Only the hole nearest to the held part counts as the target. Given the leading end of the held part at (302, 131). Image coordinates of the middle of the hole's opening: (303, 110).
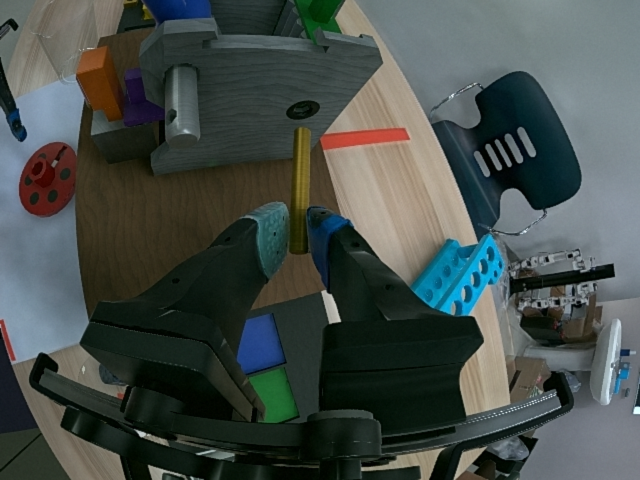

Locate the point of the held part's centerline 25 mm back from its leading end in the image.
(300, 176)
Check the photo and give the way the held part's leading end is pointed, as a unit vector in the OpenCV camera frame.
[0.00, -0.98, 0.22]
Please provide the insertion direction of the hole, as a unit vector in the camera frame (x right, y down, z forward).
[-0.22, -0.97, 0.10]
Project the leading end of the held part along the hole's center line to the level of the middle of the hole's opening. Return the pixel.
(296, 106)
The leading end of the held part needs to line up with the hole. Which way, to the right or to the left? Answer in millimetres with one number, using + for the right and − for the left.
2.9
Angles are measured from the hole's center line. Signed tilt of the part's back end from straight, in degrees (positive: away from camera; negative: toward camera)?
-8°
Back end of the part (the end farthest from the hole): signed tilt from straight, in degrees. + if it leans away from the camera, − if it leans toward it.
-8°
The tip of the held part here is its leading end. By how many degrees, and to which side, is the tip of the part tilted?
12° to the right
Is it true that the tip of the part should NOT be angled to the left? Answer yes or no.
no
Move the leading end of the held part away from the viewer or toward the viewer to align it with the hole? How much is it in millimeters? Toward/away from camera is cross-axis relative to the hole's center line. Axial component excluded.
4.7 mm away
